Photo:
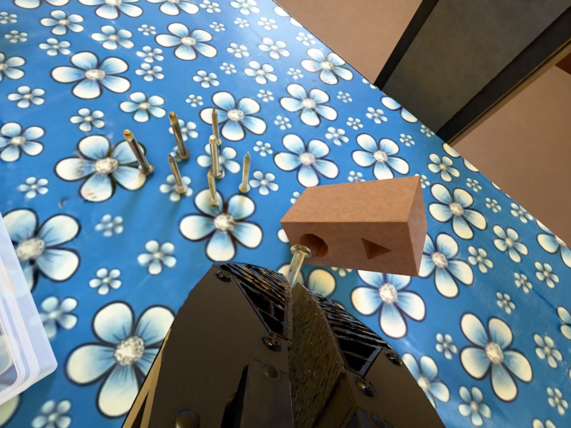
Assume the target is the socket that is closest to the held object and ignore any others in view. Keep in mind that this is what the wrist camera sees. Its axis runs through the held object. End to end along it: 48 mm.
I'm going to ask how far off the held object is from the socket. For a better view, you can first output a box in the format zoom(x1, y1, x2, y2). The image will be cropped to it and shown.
zoom(270, 210, 370, 310)
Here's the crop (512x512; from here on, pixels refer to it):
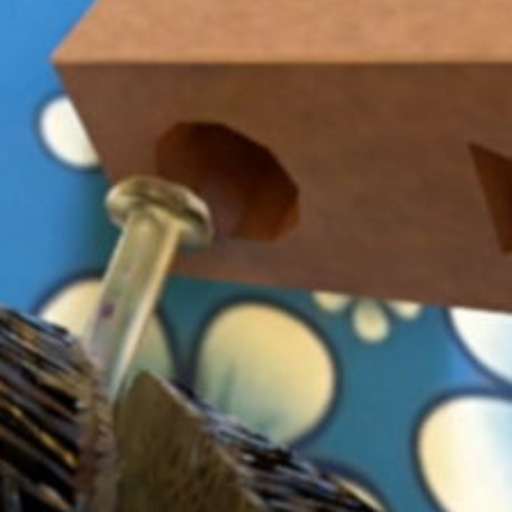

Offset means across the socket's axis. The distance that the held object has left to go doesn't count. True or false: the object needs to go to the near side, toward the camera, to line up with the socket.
True

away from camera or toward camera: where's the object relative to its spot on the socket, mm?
away from camera, 6 mm

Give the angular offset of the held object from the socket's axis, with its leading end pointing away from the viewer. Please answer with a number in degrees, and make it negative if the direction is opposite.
-9

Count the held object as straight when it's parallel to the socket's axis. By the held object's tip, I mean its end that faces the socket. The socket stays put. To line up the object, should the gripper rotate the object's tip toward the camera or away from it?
Rotate the tip 9° away from the camera.

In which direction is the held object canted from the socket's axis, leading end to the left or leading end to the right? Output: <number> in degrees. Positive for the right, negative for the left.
-10

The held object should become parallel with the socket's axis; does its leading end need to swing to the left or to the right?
Right

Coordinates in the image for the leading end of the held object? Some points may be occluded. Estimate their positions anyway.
(167, 195)

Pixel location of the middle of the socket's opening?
(225, 182)

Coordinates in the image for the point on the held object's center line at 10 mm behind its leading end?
(135, 278)

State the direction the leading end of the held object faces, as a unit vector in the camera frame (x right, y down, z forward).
[0.36, -0.76, 0.53]

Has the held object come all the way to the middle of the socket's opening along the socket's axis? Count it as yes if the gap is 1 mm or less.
Yes

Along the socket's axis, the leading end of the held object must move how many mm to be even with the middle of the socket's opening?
1 mm

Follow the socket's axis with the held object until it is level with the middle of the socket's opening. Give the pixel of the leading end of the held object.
(171, 190)
